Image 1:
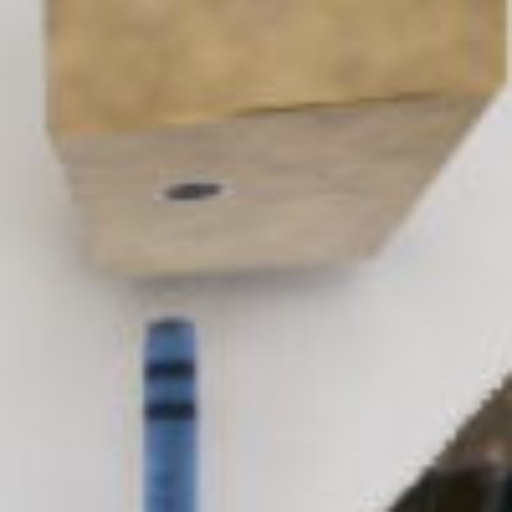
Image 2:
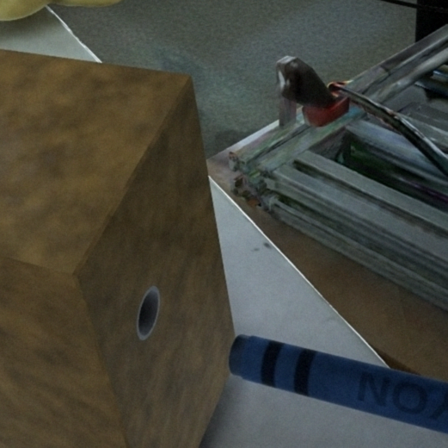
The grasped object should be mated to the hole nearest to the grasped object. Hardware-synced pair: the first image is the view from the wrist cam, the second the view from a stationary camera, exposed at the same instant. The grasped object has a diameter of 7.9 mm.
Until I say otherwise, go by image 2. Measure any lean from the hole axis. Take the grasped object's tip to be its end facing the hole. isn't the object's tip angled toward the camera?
no

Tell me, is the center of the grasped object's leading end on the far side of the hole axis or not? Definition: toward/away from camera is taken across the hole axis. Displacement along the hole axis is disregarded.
no

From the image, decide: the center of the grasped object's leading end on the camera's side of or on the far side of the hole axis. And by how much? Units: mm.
2 mm to the camera's side

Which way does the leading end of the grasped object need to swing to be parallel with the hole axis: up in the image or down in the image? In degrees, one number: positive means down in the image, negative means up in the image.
-2

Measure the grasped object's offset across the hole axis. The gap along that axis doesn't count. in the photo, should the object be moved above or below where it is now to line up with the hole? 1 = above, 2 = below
1

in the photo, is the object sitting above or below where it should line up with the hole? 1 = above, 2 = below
2
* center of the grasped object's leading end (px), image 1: (170, 323)
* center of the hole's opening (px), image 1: (193, 191)
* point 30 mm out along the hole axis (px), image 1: (194, 401)
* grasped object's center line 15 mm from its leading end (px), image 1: (170, 425)
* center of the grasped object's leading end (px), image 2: (235, 354)
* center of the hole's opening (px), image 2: (148, 313)
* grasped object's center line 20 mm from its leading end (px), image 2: (348, 383)
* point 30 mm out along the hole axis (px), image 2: (305, 356)
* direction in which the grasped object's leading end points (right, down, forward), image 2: [-0.82, -0.11, 0.56]
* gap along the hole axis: 18 mm
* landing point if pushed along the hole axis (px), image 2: (141, 327)
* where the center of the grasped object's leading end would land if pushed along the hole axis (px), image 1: (168, 194)
